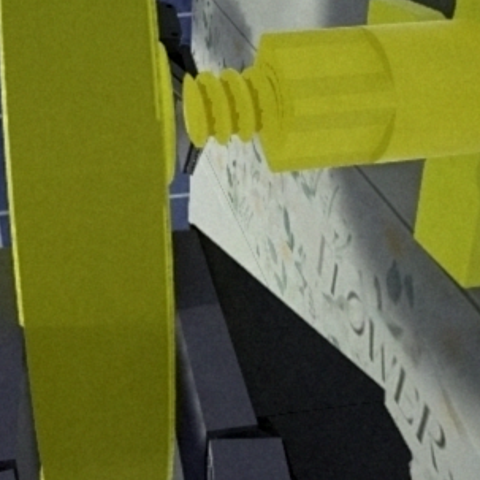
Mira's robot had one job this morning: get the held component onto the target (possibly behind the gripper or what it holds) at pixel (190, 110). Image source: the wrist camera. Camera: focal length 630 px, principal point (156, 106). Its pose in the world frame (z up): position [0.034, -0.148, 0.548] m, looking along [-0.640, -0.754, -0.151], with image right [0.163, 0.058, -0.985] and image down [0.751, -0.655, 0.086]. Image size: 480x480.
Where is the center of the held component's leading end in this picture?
(164, 113)
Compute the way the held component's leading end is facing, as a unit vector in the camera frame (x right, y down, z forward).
[0.99, -0.07, 0.12]
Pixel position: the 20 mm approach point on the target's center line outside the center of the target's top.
(120, 116)
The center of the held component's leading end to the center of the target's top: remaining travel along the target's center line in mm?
7.1 mm
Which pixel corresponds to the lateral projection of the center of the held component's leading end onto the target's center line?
(165, 112)
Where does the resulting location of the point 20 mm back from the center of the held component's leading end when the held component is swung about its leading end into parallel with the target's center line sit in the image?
(94, 119)
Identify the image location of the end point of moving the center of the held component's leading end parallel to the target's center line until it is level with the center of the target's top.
(188, 110)
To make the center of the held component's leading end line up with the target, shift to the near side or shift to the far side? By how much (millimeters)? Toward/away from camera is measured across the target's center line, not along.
Unclear from this view: somewhere between 11.0 mm to the near side and 1.0 mm to the near side. I'd look again from closer, or from another side.
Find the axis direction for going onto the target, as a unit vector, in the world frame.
[0.00, 0.00, -1.00]
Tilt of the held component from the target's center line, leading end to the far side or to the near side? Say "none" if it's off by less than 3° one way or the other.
none
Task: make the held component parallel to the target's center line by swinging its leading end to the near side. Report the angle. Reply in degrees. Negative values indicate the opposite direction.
-2
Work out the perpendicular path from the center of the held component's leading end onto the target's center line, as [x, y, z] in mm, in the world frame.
[1.8, 2.4, 0.0]
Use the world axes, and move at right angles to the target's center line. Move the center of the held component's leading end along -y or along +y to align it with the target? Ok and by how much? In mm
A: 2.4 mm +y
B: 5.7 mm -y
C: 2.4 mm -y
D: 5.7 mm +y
A
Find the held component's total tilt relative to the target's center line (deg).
2
